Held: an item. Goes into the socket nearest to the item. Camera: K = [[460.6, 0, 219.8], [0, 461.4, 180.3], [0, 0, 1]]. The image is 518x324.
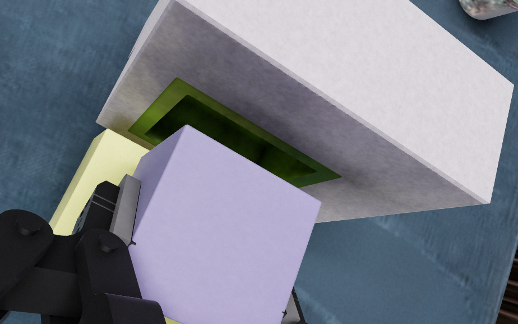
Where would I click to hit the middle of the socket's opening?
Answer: [223, 151]
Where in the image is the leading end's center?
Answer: [223, 176]
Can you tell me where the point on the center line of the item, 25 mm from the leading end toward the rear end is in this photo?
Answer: [196, 243]
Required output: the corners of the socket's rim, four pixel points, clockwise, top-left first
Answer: [143, 134], [187, 94], [317, 171], [247, 191]
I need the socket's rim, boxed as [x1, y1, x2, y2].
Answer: [143, 94, 317, 191]
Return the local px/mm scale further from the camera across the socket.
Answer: 0.9
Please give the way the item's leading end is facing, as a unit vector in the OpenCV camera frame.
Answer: [0.37, -0.88, 0.30]
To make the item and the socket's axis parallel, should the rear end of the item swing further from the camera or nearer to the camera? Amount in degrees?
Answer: 0°
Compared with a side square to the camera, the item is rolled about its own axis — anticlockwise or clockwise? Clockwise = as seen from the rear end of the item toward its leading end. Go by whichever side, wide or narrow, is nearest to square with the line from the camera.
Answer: clockwise
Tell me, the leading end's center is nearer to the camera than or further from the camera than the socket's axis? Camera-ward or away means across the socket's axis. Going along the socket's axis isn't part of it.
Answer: nearer
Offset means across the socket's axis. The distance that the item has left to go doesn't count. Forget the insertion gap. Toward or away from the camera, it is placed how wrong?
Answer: Too much toward the camera
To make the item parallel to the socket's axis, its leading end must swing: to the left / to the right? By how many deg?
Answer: 0°
